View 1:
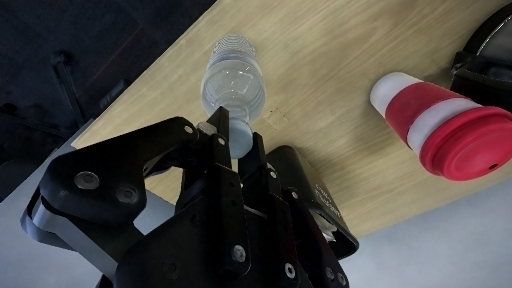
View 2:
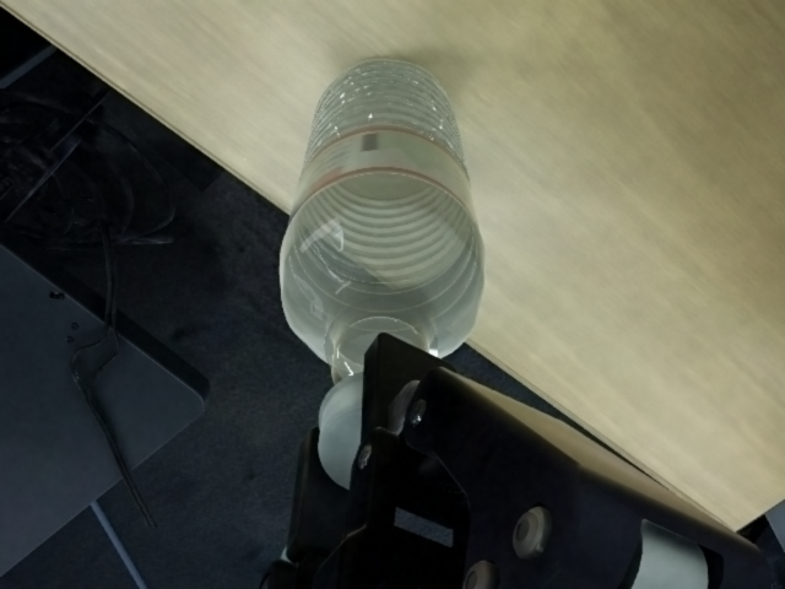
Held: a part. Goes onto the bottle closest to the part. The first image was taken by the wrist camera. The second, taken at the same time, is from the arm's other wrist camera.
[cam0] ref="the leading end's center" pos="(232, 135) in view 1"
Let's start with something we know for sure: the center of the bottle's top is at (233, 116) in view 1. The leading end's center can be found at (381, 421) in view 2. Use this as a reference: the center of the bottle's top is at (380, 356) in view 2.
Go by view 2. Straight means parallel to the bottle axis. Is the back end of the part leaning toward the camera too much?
Yes
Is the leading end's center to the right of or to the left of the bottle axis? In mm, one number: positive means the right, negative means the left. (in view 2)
+0.3
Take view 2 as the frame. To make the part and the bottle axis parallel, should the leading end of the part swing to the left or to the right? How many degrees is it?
left, 3°
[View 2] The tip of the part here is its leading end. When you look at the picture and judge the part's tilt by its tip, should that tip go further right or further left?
The tip should go further left.
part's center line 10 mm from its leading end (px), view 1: (233, 142)
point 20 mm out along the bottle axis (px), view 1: (232, 130)
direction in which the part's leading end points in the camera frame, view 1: [-0.13, -0.57, 0.81]
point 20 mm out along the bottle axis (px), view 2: (380, 405)
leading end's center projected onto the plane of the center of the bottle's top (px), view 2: (382, 356)
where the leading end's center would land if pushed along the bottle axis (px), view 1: (233, 117)
